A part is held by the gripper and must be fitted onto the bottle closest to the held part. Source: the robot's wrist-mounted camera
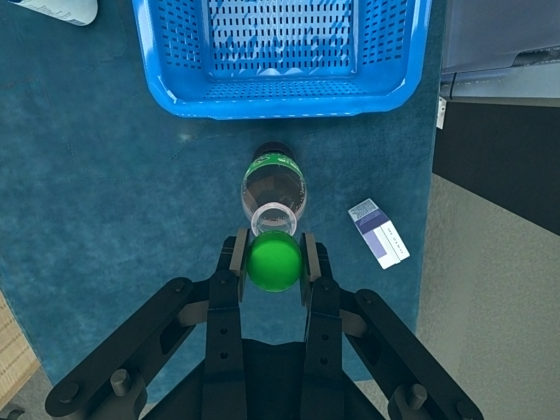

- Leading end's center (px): (274, 255)
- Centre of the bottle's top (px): (273, 234)
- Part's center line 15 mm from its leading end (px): (274, 265)
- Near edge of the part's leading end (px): (274, 229)
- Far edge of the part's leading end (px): (274, 279)
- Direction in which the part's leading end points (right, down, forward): [-0.02, -0.23, 0.97]
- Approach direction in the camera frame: [-0.02, -0.37, 0.93]
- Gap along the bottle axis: 29.8 mm
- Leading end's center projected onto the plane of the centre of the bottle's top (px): (274, 232)
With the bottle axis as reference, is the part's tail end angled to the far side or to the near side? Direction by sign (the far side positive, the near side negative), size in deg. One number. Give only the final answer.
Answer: -9
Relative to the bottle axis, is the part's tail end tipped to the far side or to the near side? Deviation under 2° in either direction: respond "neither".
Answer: Near side
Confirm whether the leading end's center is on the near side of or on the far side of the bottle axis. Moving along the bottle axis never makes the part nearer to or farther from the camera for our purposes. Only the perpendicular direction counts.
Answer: Near side
